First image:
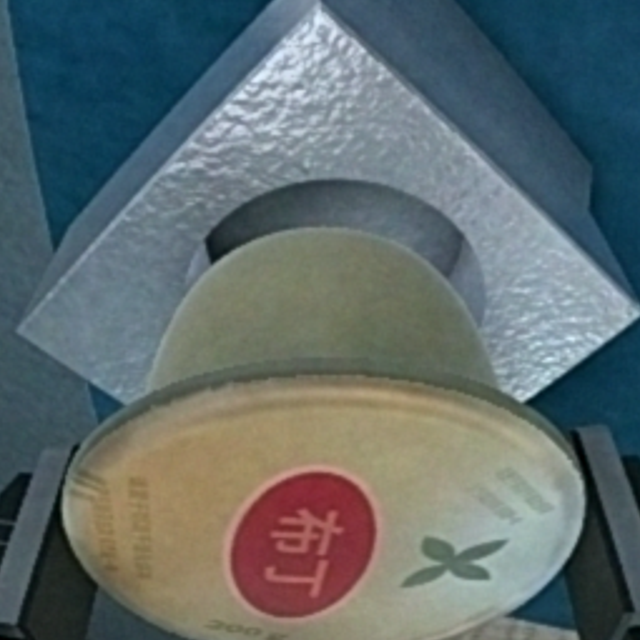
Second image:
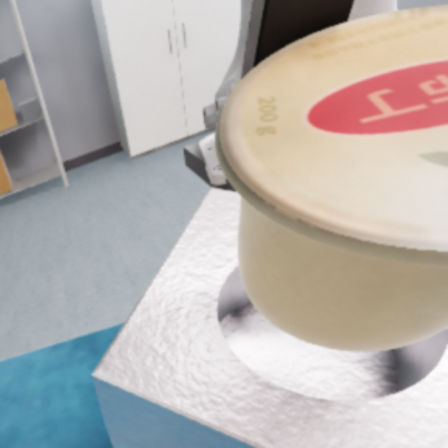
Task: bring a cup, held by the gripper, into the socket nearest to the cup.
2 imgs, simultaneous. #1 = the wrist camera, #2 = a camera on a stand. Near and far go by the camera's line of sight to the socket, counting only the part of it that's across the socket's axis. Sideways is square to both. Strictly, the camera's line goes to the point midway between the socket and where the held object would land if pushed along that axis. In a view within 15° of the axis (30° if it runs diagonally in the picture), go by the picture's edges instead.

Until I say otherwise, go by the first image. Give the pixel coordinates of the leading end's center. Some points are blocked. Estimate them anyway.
[321, 338]

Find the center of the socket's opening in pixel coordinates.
[335, 312]

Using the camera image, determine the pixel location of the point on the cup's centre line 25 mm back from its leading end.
[323, 434]

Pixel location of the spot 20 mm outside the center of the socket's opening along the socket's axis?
[336, 377]

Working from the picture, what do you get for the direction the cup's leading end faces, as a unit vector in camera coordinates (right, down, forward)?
[-0.01, -0.50, 0.87]

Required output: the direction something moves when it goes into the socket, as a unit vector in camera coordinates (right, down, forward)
[0.00, -0.47, 0.88]

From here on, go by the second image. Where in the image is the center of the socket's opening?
[323, 310]

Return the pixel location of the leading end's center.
[340, 277]

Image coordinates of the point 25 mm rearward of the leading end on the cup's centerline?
[376, 208]

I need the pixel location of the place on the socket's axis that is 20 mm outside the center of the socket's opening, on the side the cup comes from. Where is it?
[347, 265]

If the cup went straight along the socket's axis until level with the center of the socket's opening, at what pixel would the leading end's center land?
[327, 301]

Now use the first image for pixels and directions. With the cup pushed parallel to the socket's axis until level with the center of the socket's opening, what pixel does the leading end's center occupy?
[321, 302]

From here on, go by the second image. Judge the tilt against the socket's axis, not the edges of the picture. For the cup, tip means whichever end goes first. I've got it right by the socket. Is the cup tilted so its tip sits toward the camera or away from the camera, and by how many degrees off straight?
Tip away from the camera, 2°

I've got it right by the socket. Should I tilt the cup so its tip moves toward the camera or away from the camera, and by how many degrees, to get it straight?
Tip toward the camera, 2°

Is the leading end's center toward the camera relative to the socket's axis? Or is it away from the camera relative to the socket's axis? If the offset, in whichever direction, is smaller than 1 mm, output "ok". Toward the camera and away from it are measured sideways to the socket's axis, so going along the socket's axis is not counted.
Away

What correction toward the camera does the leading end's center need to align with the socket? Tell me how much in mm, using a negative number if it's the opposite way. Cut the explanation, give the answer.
3.8

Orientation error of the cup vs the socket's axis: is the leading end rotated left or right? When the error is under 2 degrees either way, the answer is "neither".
neither
